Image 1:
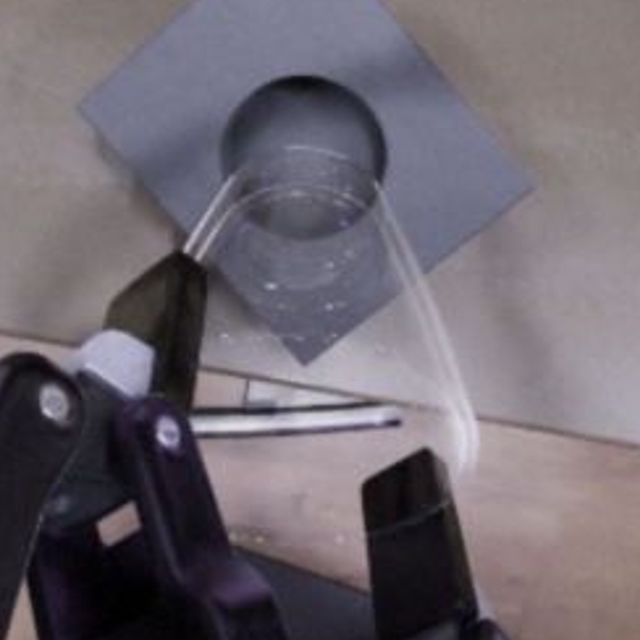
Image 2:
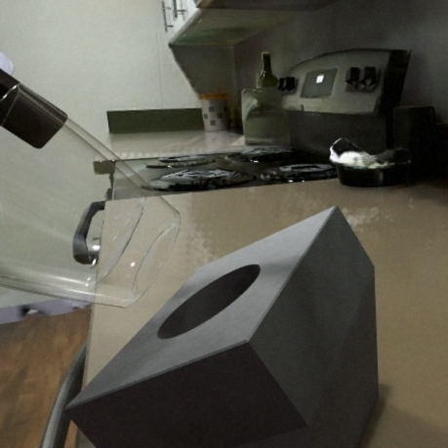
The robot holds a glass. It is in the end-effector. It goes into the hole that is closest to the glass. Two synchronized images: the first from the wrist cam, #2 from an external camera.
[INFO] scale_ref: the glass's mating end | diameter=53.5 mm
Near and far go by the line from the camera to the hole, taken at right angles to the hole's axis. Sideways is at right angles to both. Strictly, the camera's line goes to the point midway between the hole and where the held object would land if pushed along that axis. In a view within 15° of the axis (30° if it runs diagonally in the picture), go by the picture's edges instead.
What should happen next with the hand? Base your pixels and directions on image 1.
Tilt the glass's tail end 3° left and 27° up in the image, pivoting on its leading end. Shift the glass 2.0 mm left and 9.4 mm up in the image. Then push it straight in.
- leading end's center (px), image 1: [301, 208]
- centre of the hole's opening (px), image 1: [303, 159]
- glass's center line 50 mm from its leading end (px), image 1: [296, 350]
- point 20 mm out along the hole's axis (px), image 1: [297, 170]
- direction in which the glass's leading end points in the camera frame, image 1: [0.01, -0.59, 0.81]
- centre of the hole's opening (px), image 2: [209, 299]
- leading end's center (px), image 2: [154, 260]
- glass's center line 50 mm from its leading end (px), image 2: [36, 203]
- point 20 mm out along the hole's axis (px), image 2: [184, 264]
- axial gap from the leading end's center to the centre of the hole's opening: 29.5 mm
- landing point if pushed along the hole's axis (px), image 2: [193, 313]
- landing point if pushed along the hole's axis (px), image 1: [309, 188]

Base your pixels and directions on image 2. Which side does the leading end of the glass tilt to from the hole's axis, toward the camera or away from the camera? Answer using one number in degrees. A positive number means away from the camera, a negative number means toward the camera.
7

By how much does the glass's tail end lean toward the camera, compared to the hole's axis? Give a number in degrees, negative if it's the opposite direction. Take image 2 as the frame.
7
